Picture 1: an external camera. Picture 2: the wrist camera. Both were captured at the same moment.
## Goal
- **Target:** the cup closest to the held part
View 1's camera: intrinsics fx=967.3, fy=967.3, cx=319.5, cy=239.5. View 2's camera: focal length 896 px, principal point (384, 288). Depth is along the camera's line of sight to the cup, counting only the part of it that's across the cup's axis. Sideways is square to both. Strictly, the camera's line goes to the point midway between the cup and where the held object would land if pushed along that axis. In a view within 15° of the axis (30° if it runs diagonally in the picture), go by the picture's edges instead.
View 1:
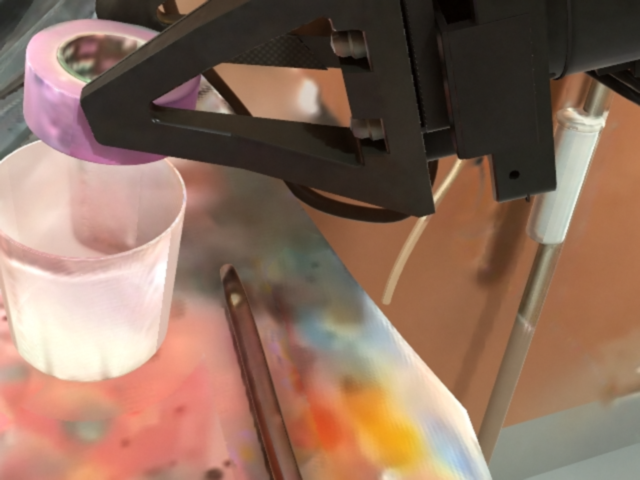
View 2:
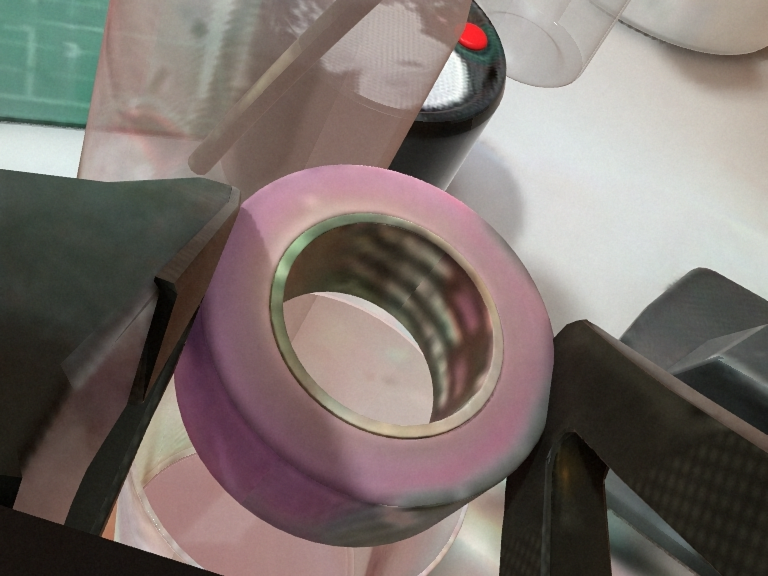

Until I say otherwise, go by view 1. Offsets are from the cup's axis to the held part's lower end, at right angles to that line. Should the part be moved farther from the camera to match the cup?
Yes

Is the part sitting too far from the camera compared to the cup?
No

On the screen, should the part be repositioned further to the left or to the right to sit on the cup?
It should be repositioned further to the left.

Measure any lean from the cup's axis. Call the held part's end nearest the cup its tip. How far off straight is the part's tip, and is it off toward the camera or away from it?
2°, toward the camera

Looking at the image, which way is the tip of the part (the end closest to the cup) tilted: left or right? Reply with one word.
left
